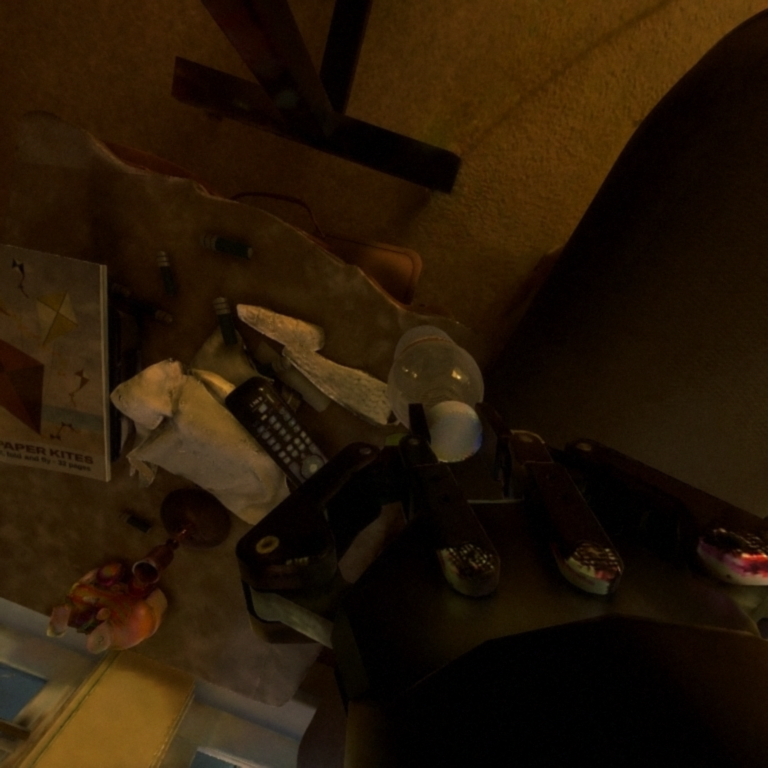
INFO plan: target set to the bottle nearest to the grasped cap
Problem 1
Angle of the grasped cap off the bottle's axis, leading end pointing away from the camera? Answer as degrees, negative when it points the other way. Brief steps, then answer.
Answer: If it were straight, the grasped cap would be seen about 23° from end-on
It's seen about 32° from end-on
Its back end leans 32 - 23 = 9° away from the camera, so its leading end points toward the camera
=> -9
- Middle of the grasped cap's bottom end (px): (449, 426)
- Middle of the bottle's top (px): (441, 412)
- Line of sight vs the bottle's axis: 21°
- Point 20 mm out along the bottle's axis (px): (445, 426)
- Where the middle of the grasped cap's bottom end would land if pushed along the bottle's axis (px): (445, 413)
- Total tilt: 9°
